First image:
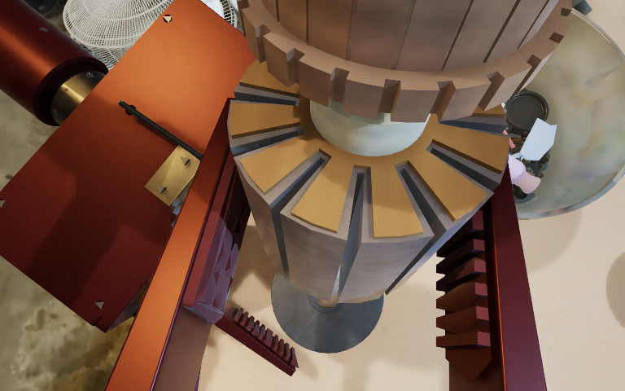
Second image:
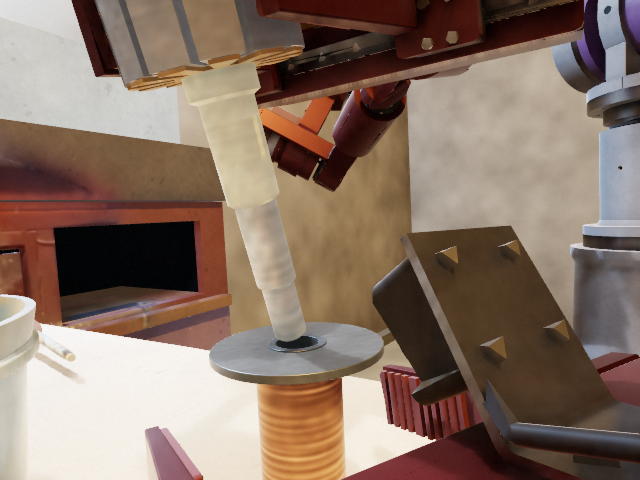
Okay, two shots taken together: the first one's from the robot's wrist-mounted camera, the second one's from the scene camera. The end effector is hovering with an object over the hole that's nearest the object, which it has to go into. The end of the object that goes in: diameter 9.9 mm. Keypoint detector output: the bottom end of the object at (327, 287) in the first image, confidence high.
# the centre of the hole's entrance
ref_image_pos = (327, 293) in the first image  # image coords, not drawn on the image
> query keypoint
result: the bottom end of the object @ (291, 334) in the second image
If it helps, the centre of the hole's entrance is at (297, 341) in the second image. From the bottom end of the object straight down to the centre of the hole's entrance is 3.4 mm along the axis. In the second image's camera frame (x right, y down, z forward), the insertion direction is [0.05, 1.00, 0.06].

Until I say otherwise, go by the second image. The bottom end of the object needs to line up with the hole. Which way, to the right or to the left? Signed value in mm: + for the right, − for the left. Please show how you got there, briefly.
Leading end at (291, 334), hole at (297, 341)
Gap along the axis ≈ 3.4 mm
Pushed straight in, it lands at (292, 344)
Its miss has a component of 5.4 px to the left
Scale that way ≈ 3.14 px/mm
Offset = 5.4 / 3.14 = 1.7 mm
=> 1.7
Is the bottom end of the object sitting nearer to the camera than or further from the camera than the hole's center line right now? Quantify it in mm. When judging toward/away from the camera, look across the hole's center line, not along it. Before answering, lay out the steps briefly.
Leading end at (291, 334), hole at (297, 341)
Gap along the axis ≈ 3.4 mm
Pushed straight in, it lands at (292, 344)
Its miss has a component of 2.4 px nearer to the camera
Scale that way ≈ 0.92 px/mm
Offset = 2.4 / 0.92 = 2.6 mm
=> Nearer, 2.6 mm
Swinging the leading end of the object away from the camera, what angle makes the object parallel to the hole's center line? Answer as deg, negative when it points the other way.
-15
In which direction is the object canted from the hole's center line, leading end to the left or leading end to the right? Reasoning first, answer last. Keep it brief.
Leading end at (291, 334)
50 mm back along its center line: (248, 181)
If it were straight, that would be at (283, 174)
The difference has a component of 32.6 px to the left
At about 3.43 px/mm, that's 32.6 / 3.43 = 9.5 mm
Its tail end leans asin(9.5 / 50) = 11° that way, so its leading end points to the right
=> Right
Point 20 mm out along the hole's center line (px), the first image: (327, 298)
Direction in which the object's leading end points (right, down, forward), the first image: [-0.01, 0.48, 0.88]
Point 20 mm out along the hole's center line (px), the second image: (294, 280)
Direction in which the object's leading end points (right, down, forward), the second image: [0.22, 0.92, 0.33]
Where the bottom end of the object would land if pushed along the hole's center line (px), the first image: (327, 286)
